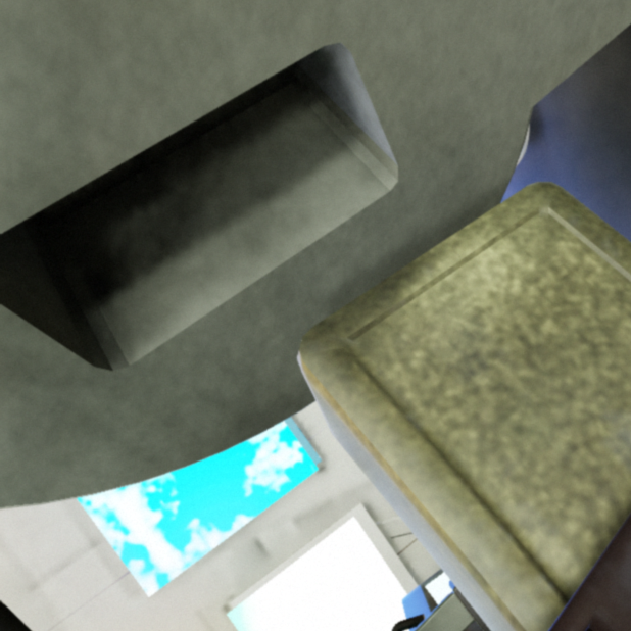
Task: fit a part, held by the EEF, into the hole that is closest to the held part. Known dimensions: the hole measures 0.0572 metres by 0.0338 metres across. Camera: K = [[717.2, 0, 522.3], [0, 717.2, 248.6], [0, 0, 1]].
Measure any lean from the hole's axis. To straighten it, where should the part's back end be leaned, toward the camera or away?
It should be leaned toward the camera.

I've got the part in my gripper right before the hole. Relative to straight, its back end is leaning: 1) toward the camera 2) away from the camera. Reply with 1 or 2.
2

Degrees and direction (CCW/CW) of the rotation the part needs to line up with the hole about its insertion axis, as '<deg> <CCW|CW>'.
8.1 CCW

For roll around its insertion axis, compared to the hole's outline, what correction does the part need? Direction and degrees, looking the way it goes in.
Counterclockwise 8.1°

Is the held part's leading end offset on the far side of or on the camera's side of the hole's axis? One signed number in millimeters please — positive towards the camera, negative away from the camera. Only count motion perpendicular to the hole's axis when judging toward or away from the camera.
-27.9

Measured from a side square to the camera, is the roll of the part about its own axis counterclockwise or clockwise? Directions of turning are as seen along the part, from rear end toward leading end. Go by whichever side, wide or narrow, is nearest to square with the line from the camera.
clockwise

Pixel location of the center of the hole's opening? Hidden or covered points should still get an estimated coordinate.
[221, 215]

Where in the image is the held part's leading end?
[433, 293]

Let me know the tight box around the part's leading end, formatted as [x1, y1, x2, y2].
[296, 179, 537, 399]

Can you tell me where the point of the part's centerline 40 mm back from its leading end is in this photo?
[590, 462]

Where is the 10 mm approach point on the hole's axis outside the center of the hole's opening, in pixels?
[251, 256]

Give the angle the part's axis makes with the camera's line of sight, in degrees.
62.3°

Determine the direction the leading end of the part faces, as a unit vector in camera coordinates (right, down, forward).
[-0.65, -0.62, 0.43]

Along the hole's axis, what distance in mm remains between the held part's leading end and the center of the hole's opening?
17.1 mm

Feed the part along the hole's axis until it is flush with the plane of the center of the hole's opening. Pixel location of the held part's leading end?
[381, 235]
